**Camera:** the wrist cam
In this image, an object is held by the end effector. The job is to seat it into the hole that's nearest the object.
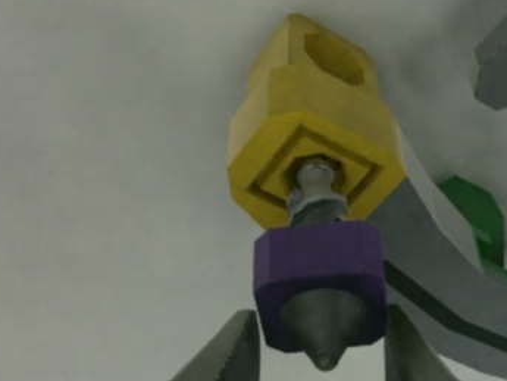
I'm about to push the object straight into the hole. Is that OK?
No. Tilt the object's back end 4° closer to the camera, pivoting on its leading end. Move the object 4.4 mm farther from the camera. Then push it straight in.
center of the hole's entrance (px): (315, 179)
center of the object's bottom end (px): (315, 167)
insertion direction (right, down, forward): [-0.06, -0.62, 0.78]
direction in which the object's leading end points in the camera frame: [-0.07, -0.68, 0.73]
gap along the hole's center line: 1.2 mm
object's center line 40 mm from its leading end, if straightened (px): (320, 334)
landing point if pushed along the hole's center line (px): (315, 162)
